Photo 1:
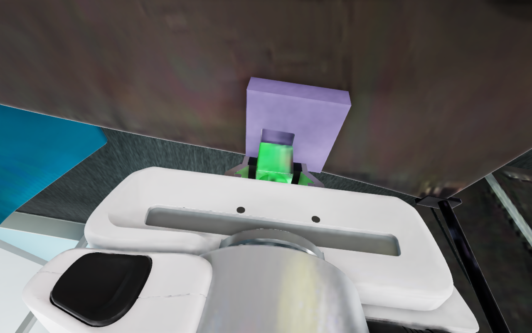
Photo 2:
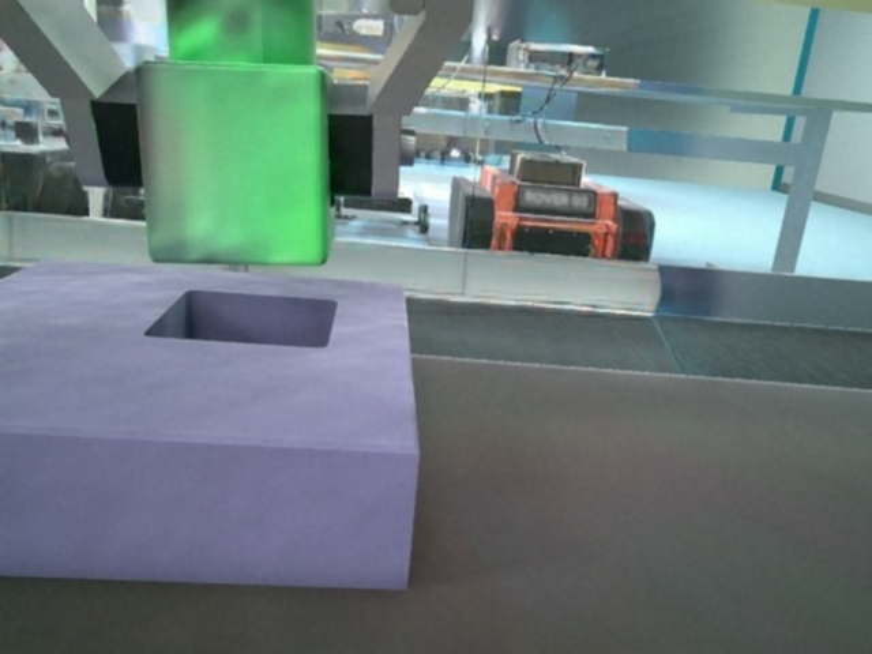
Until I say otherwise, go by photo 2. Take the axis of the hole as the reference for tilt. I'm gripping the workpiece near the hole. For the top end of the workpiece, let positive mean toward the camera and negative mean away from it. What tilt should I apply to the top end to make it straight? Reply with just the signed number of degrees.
2
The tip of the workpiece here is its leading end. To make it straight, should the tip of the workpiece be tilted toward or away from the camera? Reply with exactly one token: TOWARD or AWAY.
AWAY
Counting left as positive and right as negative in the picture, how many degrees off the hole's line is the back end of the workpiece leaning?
3°
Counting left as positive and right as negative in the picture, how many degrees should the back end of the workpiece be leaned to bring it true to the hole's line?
-3°
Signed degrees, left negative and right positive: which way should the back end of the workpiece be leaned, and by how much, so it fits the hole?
+3°
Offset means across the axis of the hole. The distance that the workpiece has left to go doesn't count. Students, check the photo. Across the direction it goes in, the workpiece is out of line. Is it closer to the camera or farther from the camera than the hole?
Farther
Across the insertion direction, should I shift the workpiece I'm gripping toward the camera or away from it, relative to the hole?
I should shift it toward the camera.
